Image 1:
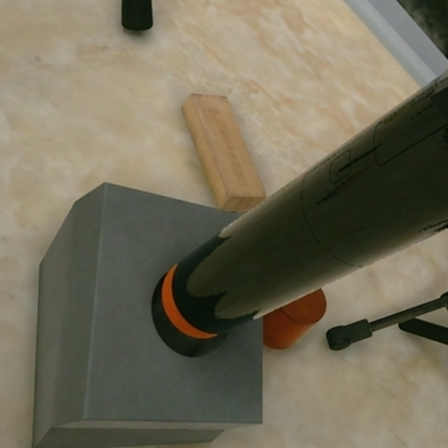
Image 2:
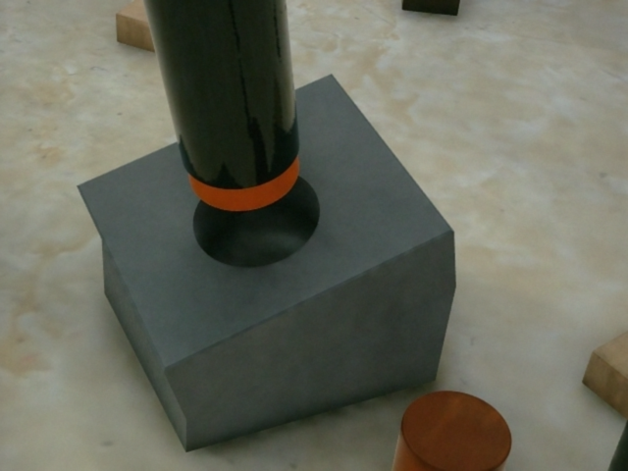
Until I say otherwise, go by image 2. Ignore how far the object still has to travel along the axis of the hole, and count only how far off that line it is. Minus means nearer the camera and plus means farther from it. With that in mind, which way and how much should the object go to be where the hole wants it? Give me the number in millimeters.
-5.8 mm

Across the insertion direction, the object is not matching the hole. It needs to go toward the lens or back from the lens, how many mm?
Toward the lens, 5.8 mm.

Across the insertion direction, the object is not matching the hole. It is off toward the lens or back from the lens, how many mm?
Back from the lens, 5.8 mm.

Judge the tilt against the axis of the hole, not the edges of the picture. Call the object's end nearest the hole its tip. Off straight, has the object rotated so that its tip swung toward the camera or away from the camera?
Toward the camera

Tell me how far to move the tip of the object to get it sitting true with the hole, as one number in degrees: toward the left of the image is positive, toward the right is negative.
-4.3°

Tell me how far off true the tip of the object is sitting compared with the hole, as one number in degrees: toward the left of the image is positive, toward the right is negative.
4.3°
